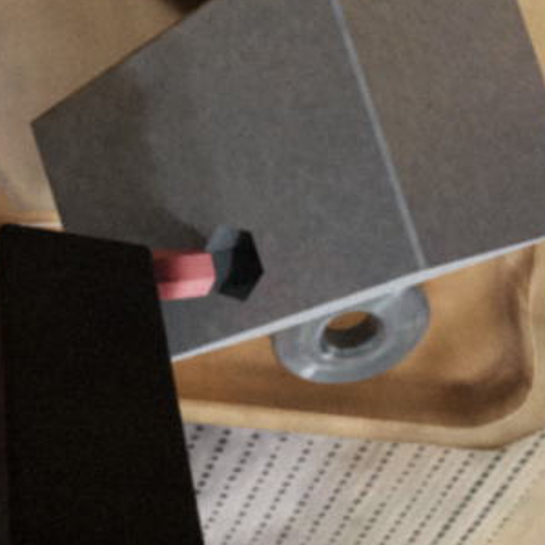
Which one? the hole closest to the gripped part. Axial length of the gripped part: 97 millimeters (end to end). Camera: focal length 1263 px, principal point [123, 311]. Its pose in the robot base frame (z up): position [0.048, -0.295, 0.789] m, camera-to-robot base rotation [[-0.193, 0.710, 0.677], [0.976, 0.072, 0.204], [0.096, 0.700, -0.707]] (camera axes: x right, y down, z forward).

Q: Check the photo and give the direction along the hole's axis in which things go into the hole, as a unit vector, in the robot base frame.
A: [0.14, 0.86, -0.50]
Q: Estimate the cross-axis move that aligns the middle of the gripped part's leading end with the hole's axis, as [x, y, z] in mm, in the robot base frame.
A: [-3.5, 1.9, 2.3]
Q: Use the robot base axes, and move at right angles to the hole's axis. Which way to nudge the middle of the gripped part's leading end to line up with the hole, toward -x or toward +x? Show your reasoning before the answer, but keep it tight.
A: Move toward the bottom of the picture ≈ -0.1 mm, along [0.66, 0.30, 0.69]
Move further from the camera ≈ -4.6 mm, along [0.74, -0.42, -0.52]
x: -0.1 × 0.66 + -4.6 × 0.74 = -3.5 mm
=> -x
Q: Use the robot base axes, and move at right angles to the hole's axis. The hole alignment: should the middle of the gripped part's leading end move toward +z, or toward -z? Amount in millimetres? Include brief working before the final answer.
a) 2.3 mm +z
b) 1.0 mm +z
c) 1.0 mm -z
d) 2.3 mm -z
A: Move toward the bottom of the picture ≈ -0.1 mm, along [0.66, 0.30, 0.69]
Move further from the camera ≈ -4.6 mm, along [0.74, -0.42, -0.52]
z: -0.1 × 0.69 + -4.6 × -0.52 = 2.3 mm
=> a
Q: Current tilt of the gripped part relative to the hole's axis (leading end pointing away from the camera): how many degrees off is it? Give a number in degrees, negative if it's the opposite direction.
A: -10
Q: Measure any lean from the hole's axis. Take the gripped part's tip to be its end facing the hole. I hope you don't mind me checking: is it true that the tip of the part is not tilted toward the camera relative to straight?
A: No
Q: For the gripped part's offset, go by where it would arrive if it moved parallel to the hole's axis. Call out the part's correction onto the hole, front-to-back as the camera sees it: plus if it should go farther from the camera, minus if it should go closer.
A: -4.6 mm
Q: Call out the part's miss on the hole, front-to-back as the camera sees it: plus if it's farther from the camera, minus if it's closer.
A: +4.6 mm
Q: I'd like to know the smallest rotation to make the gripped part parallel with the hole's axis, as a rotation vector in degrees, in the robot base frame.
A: [-11, 0, -4]
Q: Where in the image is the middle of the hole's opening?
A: [232, 262]
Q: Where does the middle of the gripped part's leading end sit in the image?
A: [201, 270]
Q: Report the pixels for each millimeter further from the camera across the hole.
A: 4.6
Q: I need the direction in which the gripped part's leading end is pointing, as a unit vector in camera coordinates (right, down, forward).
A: [0.88, -0.10, 0.47]
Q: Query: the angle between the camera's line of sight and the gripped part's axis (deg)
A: 58
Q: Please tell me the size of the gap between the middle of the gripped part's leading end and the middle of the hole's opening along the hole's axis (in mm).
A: 2.2
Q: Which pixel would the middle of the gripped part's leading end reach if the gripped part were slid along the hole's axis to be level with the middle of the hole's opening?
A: [212, 268]
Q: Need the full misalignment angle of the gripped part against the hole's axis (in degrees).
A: 12
